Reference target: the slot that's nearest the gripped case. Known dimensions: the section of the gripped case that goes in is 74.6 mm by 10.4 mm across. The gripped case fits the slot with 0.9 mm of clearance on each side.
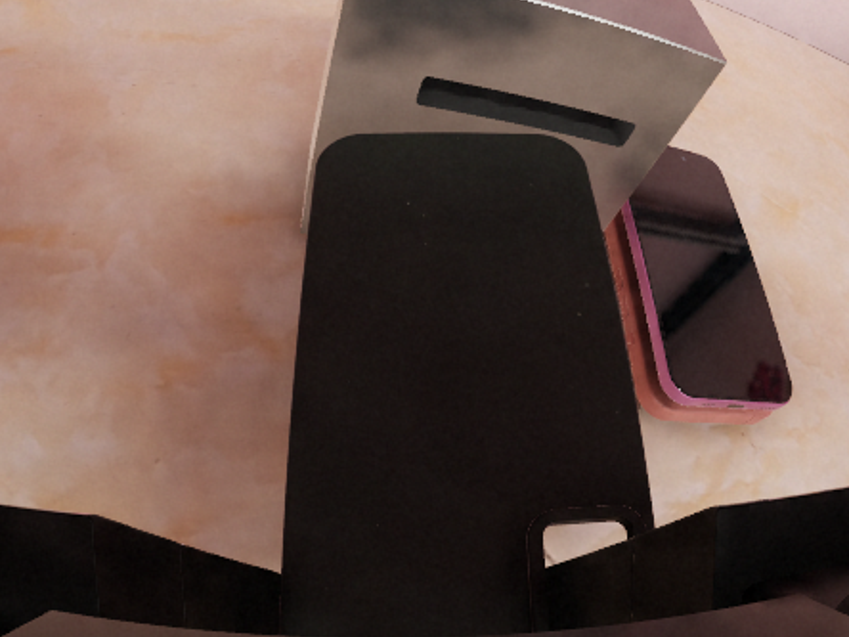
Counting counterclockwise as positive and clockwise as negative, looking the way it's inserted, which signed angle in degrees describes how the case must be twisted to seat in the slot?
-14°
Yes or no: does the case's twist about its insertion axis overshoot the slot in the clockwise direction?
No
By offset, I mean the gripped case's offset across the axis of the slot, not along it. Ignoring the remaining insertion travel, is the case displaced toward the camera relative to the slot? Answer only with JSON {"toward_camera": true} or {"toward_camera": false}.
{"toward_camera": true}
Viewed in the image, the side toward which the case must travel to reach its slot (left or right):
Right
